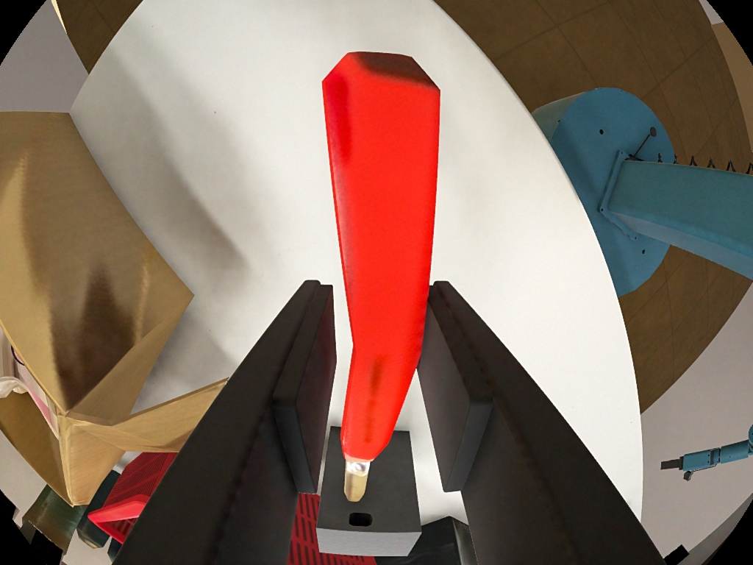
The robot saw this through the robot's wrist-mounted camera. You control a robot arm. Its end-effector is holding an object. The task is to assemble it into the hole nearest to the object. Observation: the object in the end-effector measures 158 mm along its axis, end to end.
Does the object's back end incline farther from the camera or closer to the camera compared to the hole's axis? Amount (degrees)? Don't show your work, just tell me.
4.7° closer

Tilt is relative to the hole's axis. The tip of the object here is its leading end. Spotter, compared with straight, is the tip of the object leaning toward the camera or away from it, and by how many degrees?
Away from the camera, 4.7°

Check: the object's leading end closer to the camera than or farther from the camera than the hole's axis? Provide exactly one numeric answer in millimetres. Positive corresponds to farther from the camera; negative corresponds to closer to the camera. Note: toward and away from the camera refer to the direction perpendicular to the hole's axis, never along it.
3.7

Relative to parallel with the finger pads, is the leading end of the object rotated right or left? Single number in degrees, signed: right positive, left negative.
-4.1

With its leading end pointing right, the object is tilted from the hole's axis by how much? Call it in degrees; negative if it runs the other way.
0.5
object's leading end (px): (353, 497)
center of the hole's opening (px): (360, 519)
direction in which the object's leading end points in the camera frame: [-0.08, 0.90, 0.42]
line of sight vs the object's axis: 23.8°
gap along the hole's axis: 16.8 mm
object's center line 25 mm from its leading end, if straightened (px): (356, 470)
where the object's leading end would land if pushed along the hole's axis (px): (352, 512)
